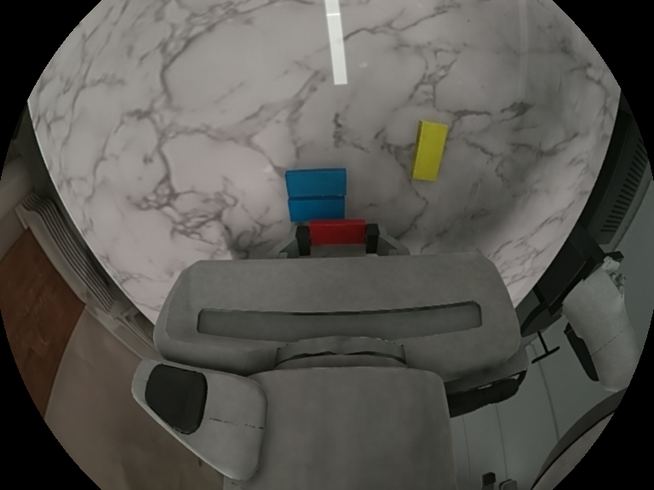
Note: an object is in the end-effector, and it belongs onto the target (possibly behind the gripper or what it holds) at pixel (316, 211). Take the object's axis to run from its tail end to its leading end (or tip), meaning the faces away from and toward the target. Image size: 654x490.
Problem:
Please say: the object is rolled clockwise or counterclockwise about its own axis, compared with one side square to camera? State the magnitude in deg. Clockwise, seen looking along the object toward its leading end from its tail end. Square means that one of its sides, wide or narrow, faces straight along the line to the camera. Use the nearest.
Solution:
clockwise, 1 degree
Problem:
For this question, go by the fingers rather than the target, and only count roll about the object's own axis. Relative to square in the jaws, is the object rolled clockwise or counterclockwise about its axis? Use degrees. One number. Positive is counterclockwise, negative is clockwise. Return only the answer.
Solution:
-1
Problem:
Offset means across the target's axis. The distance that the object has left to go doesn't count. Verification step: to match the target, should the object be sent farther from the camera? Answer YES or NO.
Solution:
NO
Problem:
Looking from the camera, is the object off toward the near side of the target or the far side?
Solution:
Far side
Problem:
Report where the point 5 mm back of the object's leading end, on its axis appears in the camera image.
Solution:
(337,233)
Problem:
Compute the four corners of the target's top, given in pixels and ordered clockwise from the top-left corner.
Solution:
(286,201), (345,199), (344,221), (290,222)
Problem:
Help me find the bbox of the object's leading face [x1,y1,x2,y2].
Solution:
[309, 218, 365, 239]
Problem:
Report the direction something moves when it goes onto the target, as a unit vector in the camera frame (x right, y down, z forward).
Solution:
[0.01, -0.67, 0.74]
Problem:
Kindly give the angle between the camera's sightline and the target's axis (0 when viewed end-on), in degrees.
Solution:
34 degrees
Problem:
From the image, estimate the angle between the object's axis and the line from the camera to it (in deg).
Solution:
38 degrees
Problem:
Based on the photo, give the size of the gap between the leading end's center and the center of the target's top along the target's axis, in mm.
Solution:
4.3 mm
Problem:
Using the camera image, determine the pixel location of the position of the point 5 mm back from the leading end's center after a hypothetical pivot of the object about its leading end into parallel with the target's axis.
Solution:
(337,233)
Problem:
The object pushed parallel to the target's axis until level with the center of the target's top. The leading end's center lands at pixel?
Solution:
(337,225)
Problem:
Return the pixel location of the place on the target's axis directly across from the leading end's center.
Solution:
(316,214)
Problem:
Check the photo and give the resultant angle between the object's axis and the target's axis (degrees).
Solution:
1 degree
